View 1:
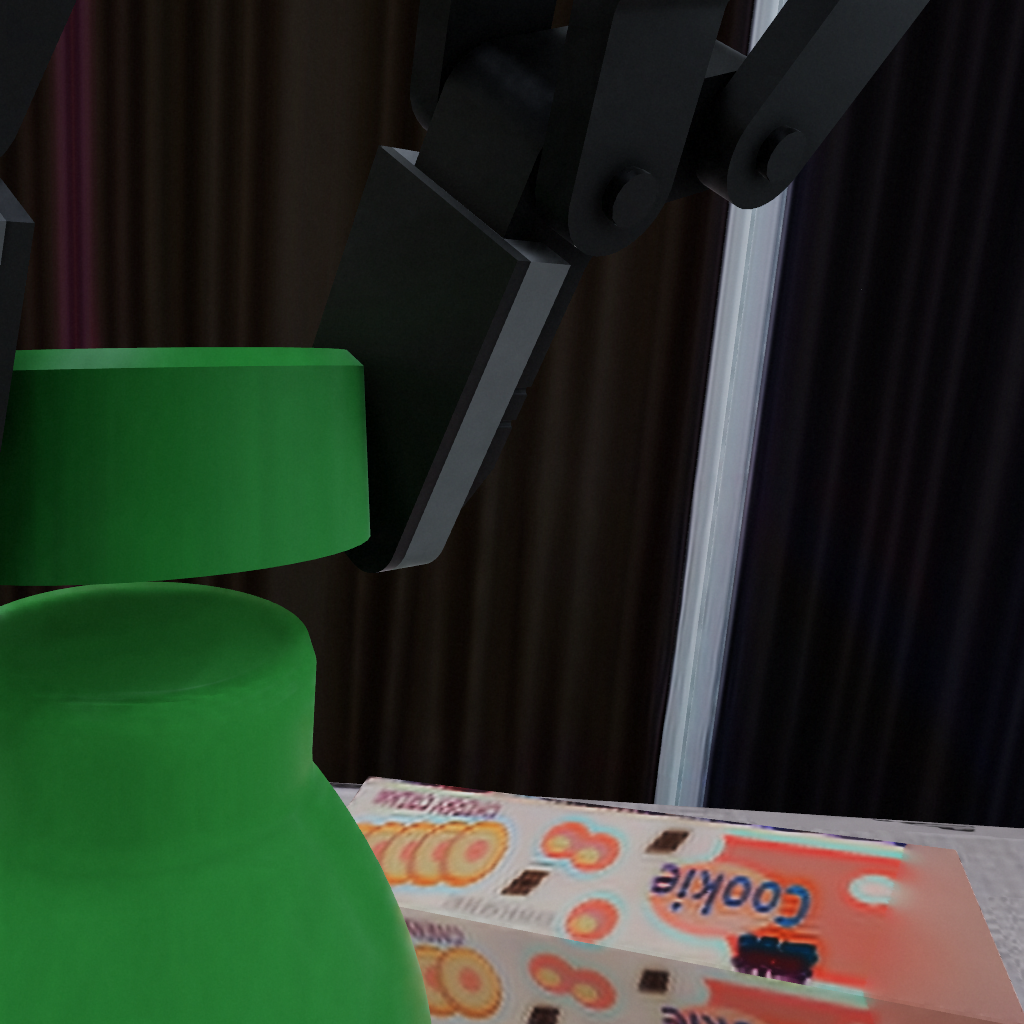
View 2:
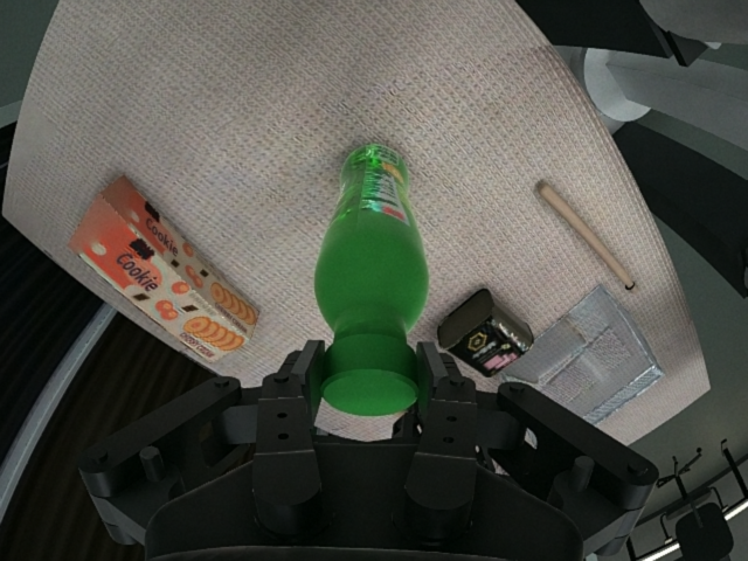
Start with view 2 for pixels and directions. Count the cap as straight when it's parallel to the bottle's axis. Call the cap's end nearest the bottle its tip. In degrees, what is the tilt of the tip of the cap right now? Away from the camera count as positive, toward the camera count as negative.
-10°

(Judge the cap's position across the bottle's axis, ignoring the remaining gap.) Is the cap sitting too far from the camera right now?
No

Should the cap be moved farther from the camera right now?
Yes

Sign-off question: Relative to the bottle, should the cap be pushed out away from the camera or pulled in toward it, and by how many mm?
Out away from the camera, 3.2 mm
